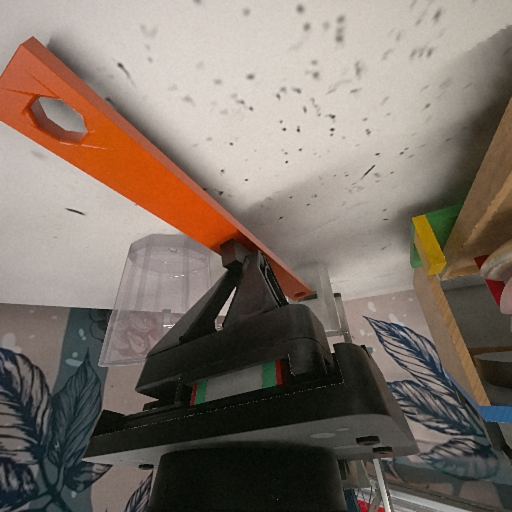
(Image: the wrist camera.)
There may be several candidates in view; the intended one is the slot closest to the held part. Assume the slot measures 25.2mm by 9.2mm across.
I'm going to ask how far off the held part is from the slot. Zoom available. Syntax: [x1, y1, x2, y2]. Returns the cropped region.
[230, 240, 330, 340]
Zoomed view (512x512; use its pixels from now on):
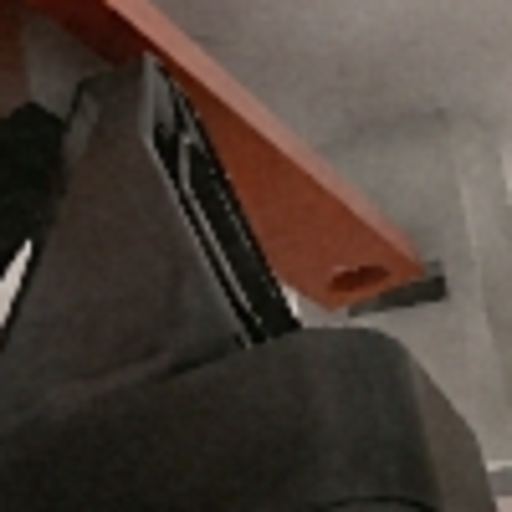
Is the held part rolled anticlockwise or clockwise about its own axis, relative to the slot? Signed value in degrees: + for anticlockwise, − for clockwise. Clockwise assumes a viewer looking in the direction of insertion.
12
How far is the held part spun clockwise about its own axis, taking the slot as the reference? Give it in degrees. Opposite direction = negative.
-12
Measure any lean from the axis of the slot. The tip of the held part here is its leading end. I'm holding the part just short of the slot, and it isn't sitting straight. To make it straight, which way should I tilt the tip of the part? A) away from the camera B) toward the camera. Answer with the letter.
B
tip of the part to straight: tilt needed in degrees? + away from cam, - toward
-6°
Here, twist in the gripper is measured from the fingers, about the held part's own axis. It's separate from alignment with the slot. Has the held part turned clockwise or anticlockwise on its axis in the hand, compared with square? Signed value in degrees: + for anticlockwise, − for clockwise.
1
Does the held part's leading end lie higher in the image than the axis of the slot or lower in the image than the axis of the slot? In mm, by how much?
1.4 mm higher
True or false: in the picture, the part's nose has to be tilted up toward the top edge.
True
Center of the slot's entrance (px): [394, 289]
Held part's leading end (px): [371, 277]
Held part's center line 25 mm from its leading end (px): [331, 248]
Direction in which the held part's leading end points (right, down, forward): [0.50, 0.39, 0.77]
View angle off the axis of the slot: 26 degrees
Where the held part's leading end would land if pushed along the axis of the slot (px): [391, 282]
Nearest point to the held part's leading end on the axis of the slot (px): [374, 284]
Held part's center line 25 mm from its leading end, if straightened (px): [316, 264]
